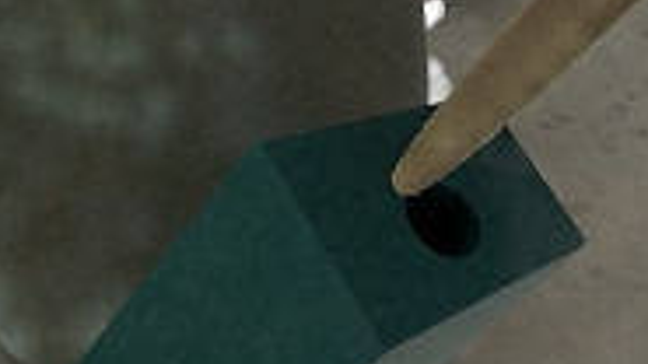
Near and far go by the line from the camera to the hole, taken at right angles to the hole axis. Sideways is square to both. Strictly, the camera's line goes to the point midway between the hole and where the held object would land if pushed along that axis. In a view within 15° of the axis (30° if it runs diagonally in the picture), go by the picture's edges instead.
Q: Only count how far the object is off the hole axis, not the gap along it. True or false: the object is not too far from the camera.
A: True
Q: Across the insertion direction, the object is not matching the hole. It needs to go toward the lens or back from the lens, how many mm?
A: Back from the lens, 9 mm.
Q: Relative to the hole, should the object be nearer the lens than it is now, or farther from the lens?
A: Farther
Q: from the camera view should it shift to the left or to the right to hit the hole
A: to the right
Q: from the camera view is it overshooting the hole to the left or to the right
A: to the left
